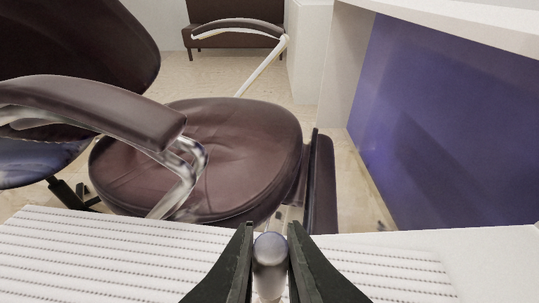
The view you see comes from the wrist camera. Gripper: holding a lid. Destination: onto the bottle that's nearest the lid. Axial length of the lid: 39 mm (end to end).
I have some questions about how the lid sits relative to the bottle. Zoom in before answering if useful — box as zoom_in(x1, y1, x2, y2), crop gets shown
zoom_in(220, 193, 330, 303)
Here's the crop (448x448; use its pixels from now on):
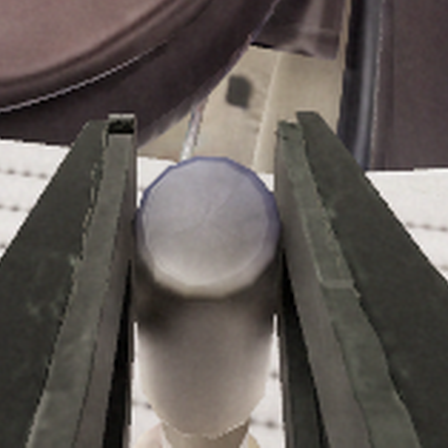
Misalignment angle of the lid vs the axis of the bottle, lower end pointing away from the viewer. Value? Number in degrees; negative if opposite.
3.2
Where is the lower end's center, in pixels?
(204, 365)
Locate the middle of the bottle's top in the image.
(205, 410)
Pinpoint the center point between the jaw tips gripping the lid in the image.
(204, 161)
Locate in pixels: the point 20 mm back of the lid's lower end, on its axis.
(205, 299)
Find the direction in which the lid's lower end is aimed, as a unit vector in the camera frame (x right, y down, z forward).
[-0.01, 0.75, 0.66]
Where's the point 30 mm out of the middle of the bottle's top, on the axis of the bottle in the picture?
(205, 306)
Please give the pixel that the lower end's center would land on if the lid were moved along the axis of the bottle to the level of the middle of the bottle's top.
(204, 409)
